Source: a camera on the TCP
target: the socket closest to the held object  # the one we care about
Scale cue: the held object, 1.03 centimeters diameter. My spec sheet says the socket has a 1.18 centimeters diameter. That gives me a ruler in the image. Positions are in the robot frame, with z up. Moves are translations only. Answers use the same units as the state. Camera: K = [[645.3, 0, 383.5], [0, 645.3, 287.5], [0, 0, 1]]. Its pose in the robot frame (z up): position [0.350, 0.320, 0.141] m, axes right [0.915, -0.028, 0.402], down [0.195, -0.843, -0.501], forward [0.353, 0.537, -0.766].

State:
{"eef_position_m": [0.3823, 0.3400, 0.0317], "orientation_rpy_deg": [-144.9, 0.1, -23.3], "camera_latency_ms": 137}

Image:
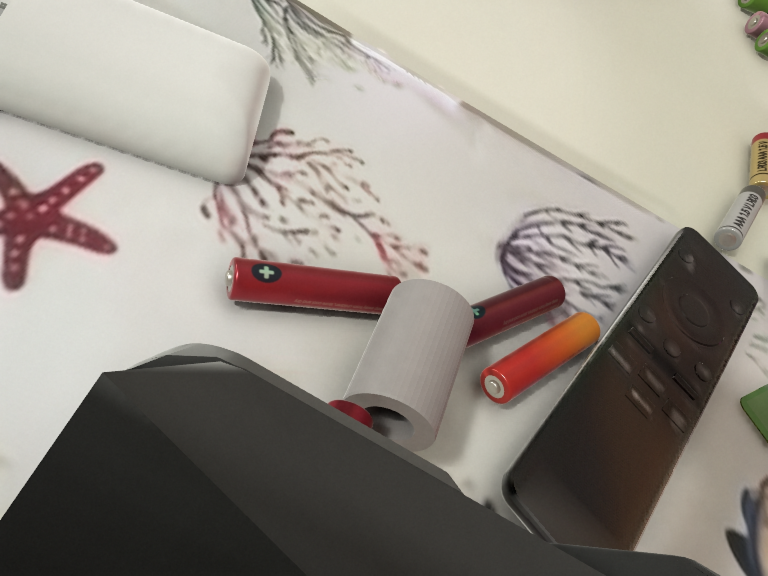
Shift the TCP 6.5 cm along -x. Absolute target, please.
[0.3173, 0.3400, 0.0317]
